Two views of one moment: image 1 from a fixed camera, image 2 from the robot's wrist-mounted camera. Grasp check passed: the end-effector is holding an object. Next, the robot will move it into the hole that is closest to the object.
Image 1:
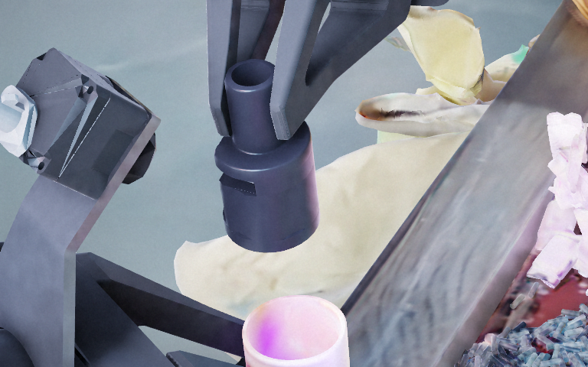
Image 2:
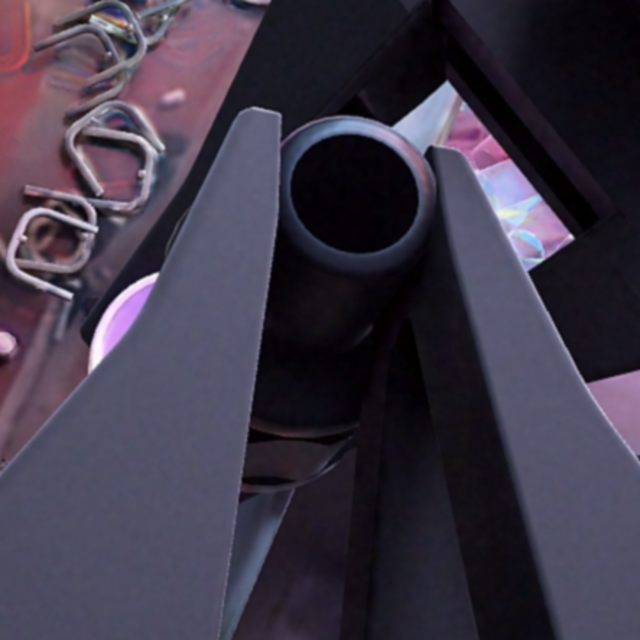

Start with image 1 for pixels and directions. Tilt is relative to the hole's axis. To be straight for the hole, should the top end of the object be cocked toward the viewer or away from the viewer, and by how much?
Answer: Away from the viewer, 6.2°

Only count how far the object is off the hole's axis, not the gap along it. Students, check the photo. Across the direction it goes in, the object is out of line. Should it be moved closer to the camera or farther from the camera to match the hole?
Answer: Closer

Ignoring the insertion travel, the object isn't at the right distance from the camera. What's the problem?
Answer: It's too far from the camera.

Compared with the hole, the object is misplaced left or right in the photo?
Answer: Left
